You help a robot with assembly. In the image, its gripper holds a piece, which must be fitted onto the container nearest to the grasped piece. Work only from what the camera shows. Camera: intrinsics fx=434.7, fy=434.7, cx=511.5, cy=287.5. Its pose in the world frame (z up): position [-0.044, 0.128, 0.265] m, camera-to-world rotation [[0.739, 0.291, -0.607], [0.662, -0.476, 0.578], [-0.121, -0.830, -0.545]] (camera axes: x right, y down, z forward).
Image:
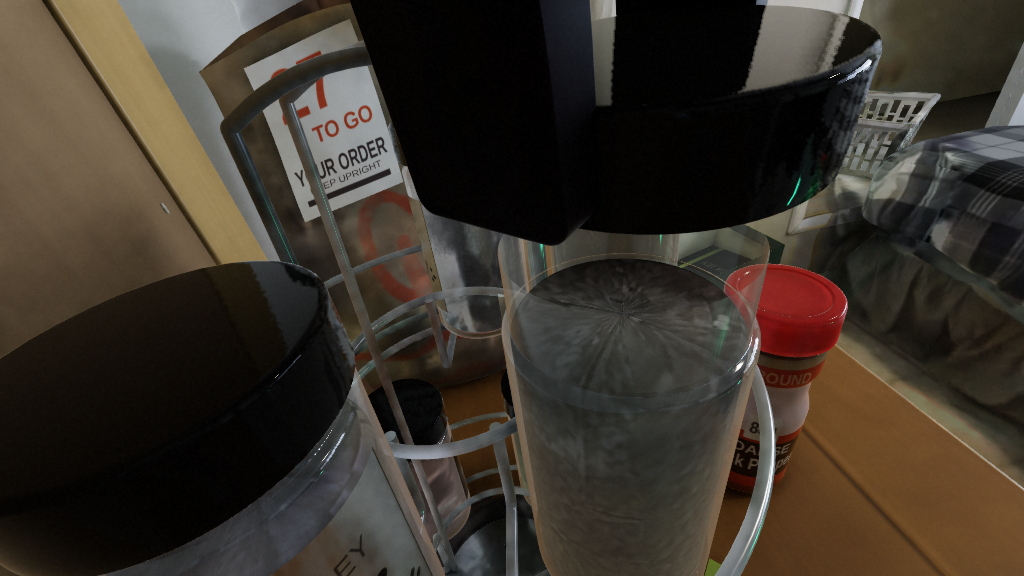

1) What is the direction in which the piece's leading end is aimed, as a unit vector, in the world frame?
[-0.06, 0.10, -0.99]
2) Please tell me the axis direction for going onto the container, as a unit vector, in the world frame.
[0.00, 0.00, -1.00]
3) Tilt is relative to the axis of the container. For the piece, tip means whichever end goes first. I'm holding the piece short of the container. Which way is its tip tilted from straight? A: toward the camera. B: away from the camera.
B
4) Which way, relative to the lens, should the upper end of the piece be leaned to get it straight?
Away from the lens
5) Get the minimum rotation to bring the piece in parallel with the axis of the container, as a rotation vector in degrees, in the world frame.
[-6, -3, 0]
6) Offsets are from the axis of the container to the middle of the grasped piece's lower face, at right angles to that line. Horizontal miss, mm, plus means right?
3 mm
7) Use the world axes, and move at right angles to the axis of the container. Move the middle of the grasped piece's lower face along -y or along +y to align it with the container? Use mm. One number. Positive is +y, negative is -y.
-1
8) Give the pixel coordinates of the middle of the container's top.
(622, 310)
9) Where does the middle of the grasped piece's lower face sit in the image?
(646, 145)
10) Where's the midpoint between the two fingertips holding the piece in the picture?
(617, 143)
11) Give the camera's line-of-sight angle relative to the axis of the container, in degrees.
53°
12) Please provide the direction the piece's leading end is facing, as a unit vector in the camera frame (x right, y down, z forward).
[0.14, 0.76, 0.63]
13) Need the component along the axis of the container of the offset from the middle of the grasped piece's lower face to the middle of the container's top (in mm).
28 mm
